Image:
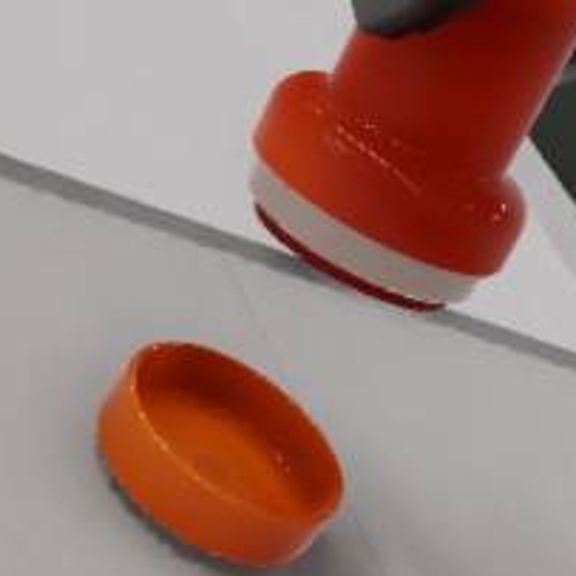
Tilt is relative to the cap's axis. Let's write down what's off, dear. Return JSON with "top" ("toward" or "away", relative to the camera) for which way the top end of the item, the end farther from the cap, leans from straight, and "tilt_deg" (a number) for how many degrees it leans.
{"top": "away", "tilt_deg": 5}
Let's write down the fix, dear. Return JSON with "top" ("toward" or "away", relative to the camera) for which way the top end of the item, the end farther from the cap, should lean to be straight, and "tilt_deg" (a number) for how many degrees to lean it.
{"top": "toward", "tilt_deg": 5}
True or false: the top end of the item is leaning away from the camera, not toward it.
True
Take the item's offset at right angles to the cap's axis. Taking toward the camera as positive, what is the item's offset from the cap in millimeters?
1 mm
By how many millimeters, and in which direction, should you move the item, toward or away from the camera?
1 mm away from the camera
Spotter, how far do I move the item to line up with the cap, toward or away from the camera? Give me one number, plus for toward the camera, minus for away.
-1 mm
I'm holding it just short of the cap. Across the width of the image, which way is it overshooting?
To the left.
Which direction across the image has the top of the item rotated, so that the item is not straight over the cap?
Left
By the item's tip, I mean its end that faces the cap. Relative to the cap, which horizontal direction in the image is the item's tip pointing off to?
Right
